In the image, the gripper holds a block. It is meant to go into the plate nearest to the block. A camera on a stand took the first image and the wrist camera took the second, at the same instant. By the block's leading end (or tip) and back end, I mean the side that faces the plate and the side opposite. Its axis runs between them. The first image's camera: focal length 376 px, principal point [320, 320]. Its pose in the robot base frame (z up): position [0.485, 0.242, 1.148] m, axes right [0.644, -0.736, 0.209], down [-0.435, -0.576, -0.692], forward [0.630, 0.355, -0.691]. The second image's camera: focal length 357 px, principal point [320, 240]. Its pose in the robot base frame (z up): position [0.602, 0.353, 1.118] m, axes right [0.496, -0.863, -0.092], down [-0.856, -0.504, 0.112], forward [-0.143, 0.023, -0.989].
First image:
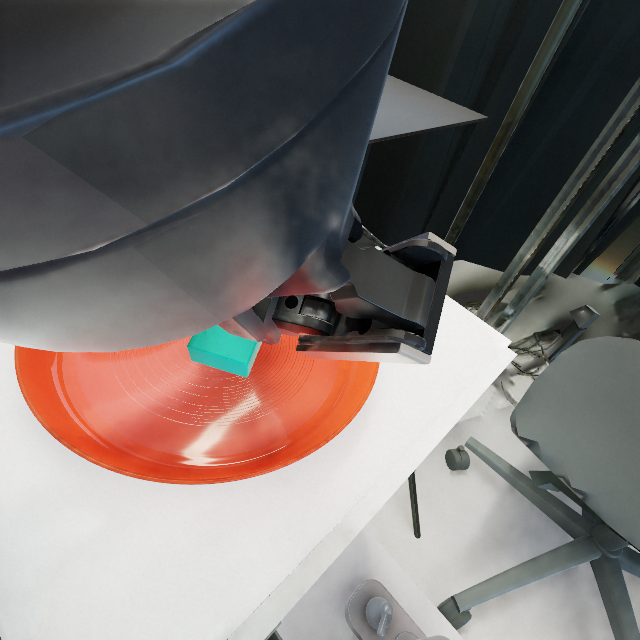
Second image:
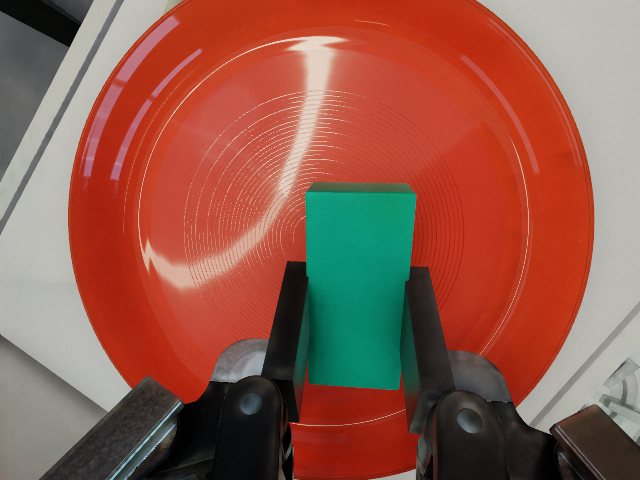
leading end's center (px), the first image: [242, 318]
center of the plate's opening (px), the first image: [219, 315]
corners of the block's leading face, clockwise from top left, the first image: [238, 267], [286, 282], [247, 378], [190, 361]
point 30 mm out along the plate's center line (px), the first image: [220, 273]
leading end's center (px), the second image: [356, 277]
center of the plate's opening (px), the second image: [311, 244]
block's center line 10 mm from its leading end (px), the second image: [356, 292]
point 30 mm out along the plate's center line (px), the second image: [298, 258]
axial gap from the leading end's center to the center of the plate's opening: 13 mm
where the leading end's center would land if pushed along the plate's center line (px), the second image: [356, 270]
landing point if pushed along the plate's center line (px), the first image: [241, 334]
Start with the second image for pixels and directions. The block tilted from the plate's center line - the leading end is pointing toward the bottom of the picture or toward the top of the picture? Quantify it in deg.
up, 13°
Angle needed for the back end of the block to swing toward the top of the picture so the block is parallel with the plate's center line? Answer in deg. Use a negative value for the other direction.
13
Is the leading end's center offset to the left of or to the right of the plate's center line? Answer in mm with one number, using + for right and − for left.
16
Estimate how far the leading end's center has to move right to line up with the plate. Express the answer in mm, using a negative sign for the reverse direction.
-16
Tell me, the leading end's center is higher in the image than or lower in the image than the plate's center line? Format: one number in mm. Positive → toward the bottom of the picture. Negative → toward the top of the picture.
9
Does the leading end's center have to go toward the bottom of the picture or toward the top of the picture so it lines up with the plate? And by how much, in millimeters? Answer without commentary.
up, 9 mm
